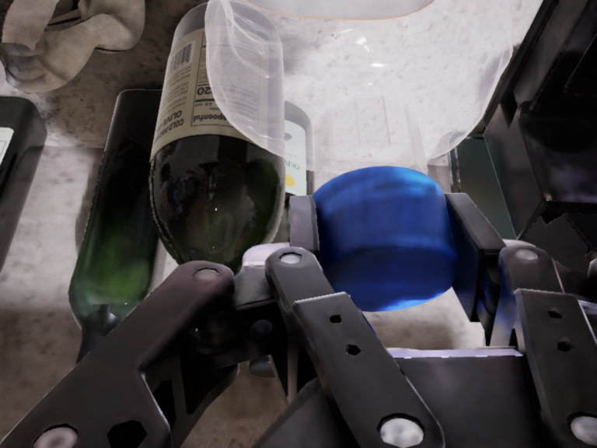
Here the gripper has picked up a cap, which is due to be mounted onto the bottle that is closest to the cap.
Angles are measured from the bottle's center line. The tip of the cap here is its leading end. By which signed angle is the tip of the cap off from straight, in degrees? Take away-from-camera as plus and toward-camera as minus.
-3°
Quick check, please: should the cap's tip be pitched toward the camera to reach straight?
No
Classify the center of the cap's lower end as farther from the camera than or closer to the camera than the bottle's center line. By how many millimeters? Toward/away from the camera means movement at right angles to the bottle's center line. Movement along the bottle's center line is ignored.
closer, 2.5 mm
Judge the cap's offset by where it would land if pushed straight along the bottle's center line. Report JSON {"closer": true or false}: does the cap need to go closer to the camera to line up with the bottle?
{"closer": false}
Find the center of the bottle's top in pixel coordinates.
[371, 183]
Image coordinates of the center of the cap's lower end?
[374, 206]
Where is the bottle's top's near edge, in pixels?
[366, 144]
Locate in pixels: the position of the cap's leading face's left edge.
[307, 214]
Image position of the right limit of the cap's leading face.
[444, 197]
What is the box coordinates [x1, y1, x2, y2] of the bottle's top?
[315, 144, 426, 216]
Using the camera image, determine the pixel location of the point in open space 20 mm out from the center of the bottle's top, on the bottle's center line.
[377, 234]
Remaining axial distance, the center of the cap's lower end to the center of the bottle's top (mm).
11.1 mm
